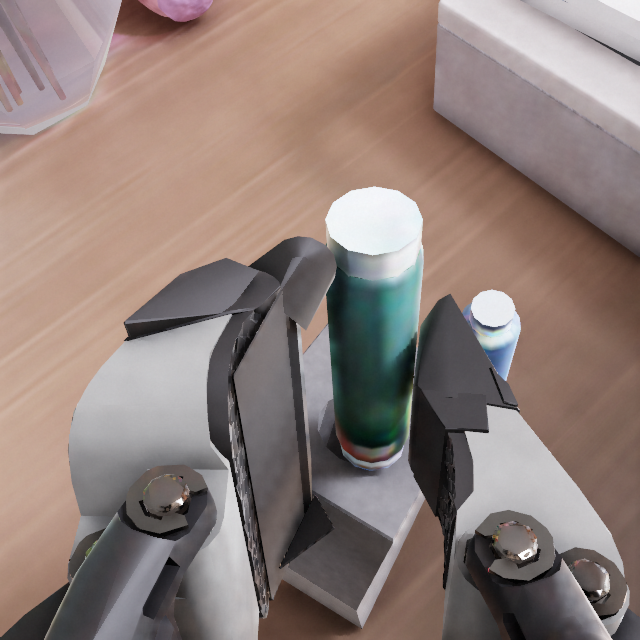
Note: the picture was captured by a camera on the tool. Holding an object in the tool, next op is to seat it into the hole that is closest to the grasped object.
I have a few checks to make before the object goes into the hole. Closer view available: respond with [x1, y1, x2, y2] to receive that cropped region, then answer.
[230, 240, 560, 570]
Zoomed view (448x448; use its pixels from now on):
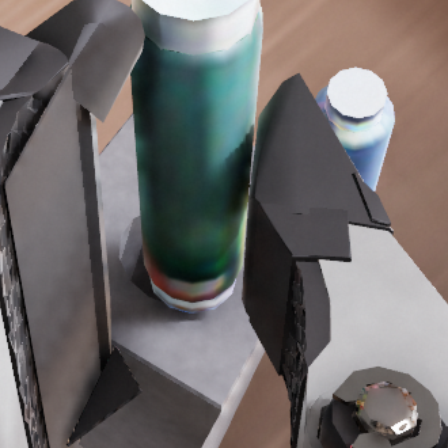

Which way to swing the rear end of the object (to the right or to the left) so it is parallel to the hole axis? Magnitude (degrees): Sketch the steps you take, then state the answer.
Leading end at (192, 273)
50 mm back along its center line: (194, 73)
If it were straight, that would be at (280, 55)
The difference has a component of 72.7 px to the left
At about 8.13 px/mm, that's 72.7 / 8.13 = 8.9 mm
Its rear end leans asin(8.9 / 50) = 10° that way, so its leading end points to the right
=> 10° right

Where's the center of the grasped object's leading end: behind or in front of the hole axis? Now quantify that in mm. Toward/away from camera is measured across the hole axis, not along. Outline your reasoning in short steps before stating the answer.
Leading end at (192, 273), hole at (176, 255)
Gap along the axis ≈ 3.2 mm
Pushed straight in, it lands at (188, 283)
Its miss has a component of 21.6 px toward the viewer
Scale that way ≈ 4.96 px/mm
Offset = 21.6 / 4.96 = 4.4 mm
=> 4.4 mm in front

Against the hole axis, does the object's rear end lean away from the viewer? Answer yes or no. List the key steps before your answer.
Leading end at (192, 273)
50 mm back along its center line: (194, 73)
If it were straight, that would be at (280, 55)
The difference has a component of 39.1 px toward the viewer
At about 5.49 px/mm, that's 39.1 / 5.49 = 7.1 mm
Its rear end leans asin(7.1 / 50) = 8° that way, so its leading end points away from the viewer
=> no

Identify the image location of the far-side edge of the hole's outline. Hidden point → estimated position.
(193, 212)

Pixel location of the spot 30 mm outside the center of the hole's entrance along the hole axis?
(219, 140)

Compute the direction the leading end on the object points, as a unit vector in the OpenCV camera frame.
[0.05, 0.62, 0.79]

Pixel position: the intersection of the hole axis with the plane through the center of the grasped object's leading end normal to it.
(180, 244)
